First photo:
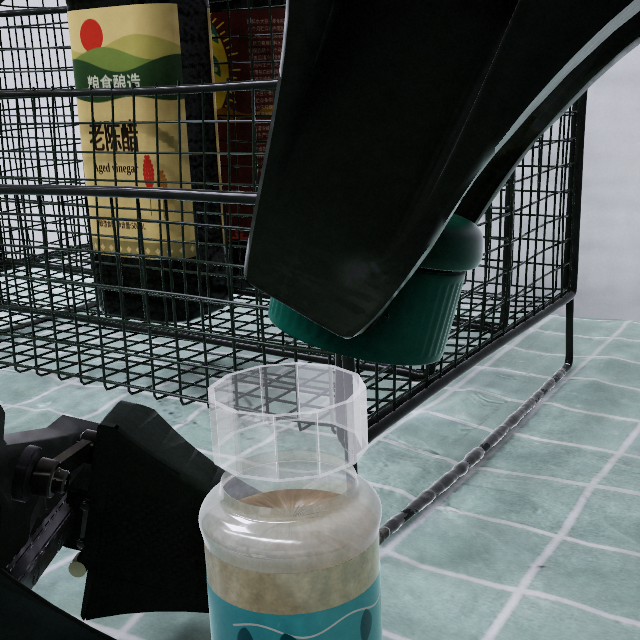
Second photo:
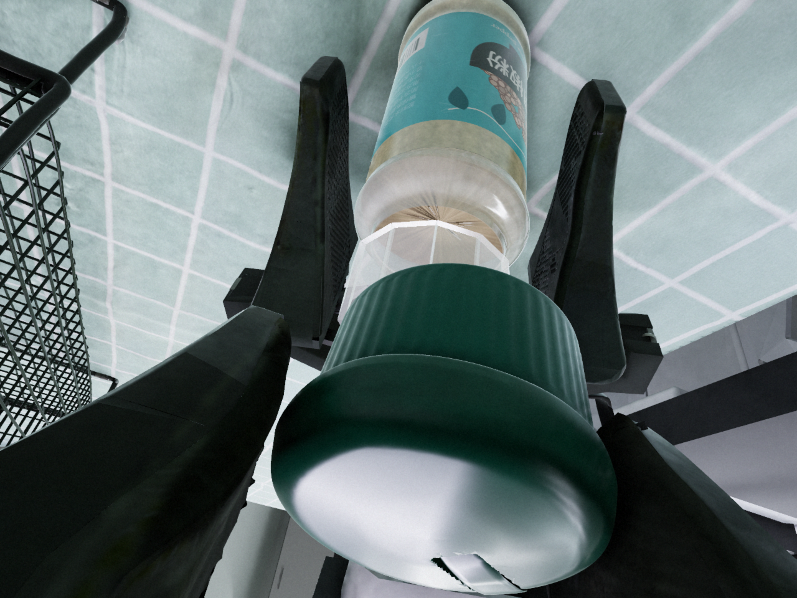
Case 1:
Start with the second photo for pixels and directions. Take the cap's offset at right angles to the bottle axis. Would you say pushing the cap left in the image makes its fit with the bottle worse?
No

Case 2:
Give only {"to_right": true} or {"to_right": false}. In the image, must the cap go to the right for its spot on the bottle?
{"to_right": false}

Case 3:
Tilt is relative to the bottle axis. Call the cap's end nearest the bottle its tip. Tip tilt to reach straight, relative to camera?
15.0° toward the camera.

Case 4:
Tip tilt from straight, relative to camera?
15.0° away from the camera.

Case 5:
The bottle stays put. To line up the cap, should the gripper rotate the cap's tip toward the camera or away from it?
Rotate the tip 15.0° toward the camera.

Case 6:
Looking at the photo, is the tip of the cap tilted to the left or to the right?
To the right.

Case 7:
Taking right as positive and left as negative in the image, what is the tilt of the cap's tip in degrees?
1.8°

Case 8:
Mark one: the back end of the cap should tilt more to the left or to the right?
right

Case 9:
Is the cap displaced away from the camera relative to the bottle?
No

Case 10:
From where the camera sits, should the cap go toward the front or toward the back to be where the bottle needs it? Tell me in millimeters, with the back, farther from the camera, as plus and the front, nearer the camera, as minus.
+14 mm
